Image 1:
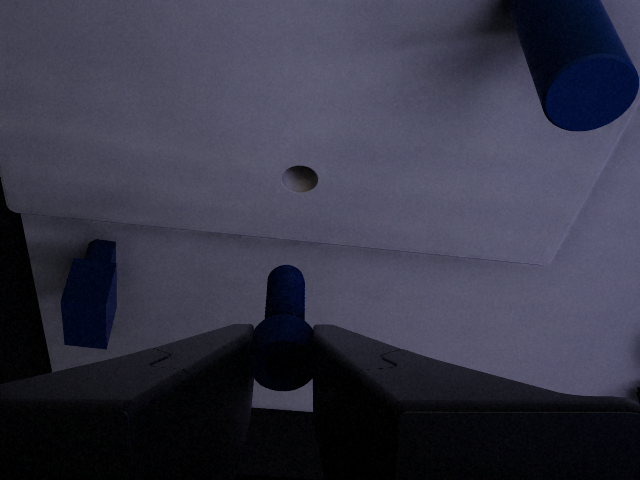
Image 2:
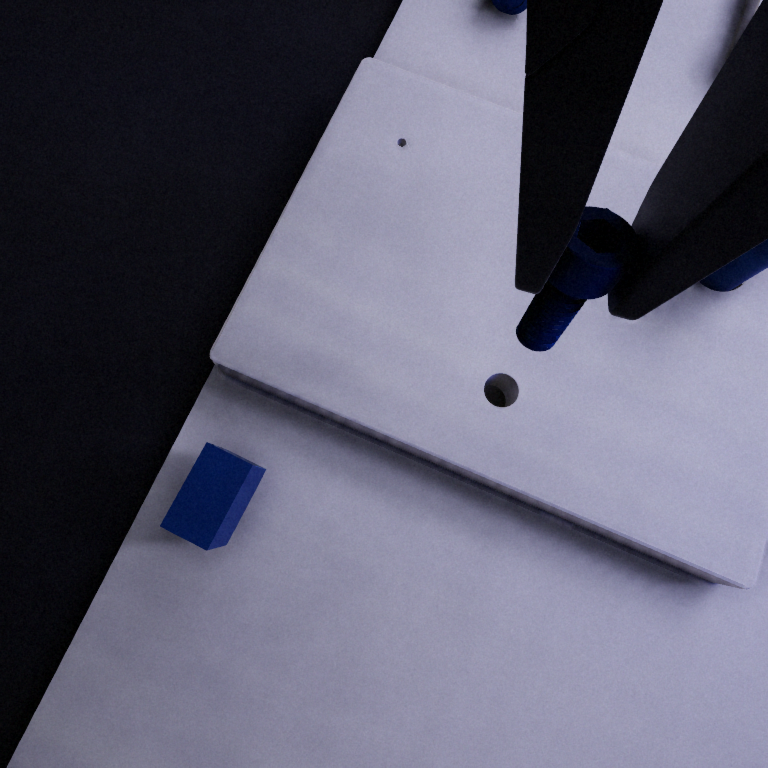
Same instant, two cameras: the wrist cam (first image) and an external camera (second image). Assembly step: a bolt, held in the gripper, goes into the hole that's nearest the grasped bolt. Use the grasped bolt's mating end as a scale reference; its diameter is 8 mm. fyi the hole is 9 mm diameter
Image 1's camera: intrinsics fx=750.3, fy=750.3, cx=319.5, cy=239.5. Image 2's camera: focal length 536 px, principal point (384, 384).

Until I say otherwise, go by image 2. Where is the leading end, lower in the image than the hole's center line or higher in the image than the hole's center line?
Higher

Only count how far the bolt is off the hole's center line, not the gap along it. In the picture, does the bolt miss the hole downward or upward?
It misses upward in the picture.

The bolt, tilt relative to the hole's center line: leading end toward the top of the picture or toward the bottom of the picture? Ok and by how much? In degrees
15° down

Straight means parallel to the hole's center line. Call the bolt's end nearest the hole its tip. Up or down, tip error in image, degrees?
Down 15°

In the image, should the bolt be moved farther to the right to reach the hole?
Yes

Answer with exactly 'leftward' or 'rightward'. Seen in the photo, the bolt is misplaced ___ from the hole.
leftward
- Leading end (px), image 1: (286, 280)
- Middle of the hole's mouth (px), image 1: (299, 179)
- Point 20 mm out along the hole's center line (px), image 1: (298, 236)
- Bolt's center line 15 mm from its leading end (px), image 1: (284, 322)
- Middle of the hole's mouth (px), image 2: (501, 390)
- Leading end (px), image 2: (535, 335)
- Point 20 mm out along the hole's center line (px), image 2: (521, 371)
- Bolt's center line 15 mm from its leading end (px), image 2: (565, 289)
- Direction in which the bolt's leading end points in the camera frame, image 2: [-0.10, 0.46, 0.88]
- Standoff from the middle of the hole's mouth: 35.9 mm
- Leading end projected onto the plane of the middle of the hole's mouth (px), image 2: (495, 377)
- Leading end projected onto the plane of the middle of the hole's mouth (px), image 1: (290, 171)

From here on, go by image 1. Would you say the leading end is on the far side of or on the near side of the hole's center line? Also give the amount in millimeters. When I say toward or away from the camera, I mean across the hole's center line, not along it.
2.8 mm to the near side
